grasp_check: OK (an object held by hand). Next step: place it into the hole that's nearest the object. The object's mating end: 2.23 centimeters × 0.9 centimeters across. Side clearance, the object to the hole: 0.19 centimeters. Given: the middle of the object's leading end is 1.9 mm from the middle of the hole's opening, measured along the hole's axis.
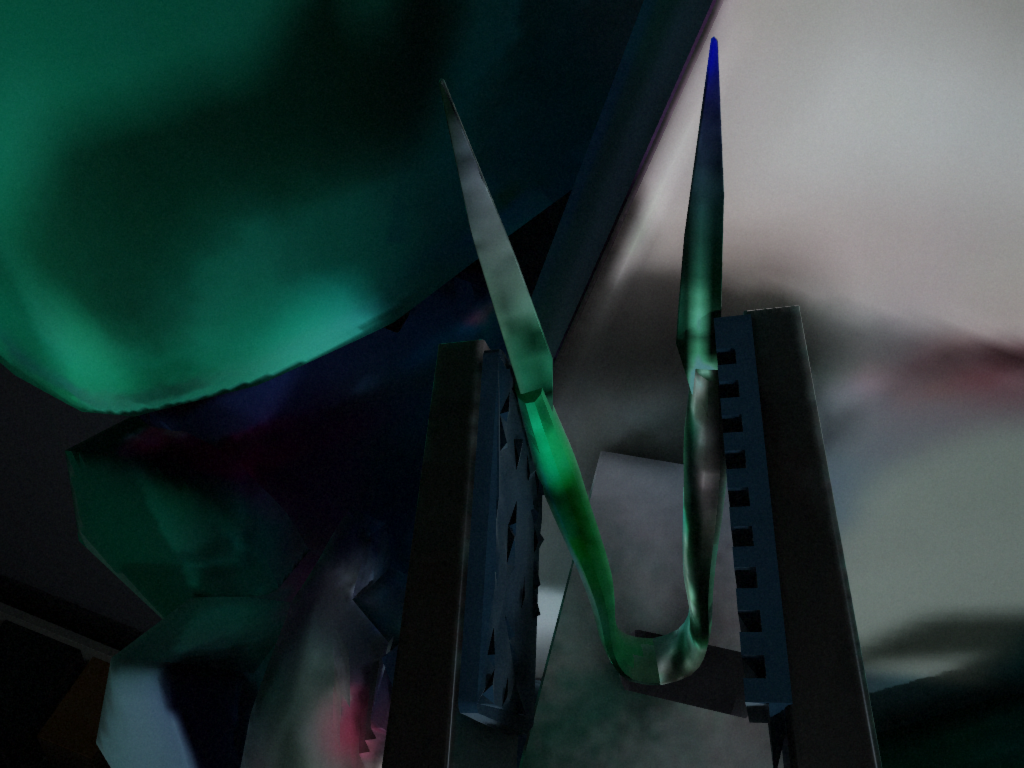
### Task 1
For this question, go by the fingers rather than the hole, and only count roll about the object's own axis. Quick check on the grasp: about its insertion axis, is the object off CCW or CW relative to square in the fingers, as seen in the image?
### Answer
CCW
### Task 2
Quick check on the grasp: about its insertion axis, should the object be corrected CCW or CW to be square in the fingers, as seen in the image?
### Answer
CW
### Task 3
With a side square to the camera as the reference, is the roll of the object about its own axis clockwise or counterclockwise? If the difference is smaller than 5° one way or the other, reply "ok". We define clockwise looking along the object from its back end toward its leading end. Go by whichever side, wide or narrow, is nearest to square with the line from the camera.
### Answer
ok
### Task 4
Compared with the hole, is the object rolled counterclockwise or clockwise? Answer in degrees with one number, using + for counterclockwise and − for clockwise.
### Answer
17
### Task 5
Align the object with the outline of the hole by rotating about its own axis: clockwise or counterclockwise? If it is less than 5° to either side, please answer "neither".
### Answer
Clockwise
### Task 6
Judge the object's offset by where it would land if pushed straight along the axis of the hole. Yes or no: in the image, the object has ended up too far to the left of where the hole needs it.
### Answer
Yes
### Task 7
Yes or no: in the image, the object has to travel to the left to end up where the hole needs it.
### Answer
No
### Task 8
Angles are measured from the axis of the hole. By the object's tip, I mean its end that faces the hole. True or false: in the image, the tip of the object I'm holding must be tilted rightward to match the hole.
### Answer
False
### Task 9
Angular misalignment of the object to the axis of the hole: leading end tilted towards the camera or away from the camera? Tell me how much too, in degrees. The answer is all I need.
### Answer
Away, 3°
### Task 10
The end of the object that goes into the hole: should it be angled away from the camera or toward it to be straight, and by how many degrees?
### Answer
Toward the camera, 3°
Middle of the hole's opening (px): (688, 671)
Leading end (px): (658, 664)
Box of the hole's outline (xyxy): [619, 631, 759, 715]
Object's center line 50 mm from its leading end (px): (635, 500)
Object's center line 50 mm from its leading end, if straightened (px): (684, 495)
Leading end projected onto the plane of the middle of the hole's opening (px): (657, 669)
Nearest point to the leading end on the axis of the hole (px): (689, 666)
